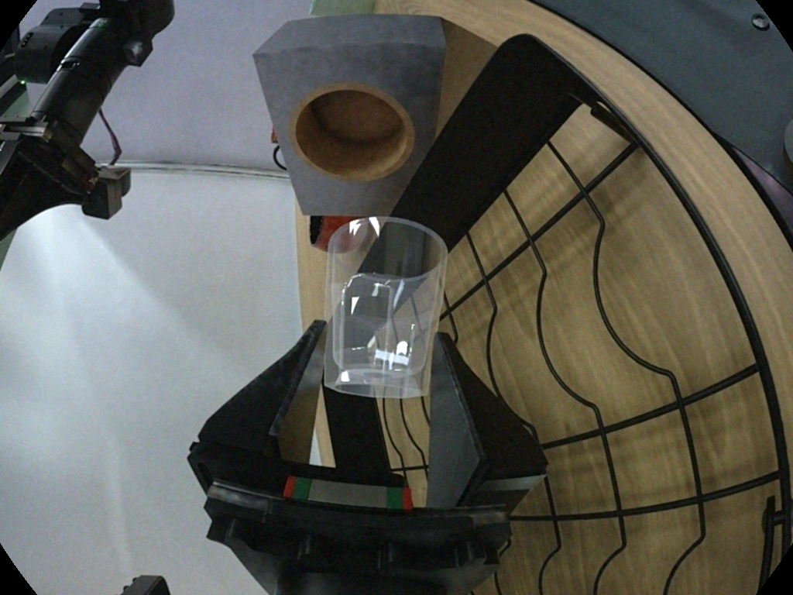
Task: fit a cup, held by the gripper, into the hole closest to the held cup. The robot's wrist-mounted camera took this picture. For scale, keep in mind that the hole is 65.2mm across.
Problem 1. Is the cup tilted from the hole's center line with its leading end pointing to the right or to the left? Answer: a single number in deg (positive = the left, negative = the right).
-1
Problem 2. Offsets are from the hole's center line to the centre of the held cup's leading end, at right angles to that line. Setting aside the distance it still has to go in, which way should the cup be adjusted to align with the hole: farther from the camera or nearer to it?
Nearer
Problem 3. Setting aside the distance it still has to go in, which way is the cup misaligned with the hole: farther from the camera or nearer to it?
Farther
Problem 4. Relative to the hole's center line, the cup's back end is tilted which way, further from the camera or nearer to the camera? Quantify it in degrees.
1° further
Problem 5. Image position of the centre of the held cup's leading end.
(387, 254)
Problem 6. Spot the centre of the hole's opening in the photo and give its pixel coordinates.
(350, 137)
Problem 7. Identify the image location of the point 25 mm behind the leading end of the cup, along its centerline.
(384, 296)
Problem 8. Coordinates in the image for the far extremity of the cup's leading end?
(380, 280)
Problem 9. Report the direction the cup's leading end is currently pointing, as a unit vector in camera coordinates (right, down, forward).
[0.06, -0.91, 0.41]
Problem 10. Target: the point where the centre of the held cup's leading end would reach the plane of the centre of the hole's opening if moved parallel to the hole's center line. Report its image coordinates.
(393, 177)
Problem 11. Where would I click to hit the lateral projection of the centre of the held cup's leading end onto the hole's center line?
(332, 215)
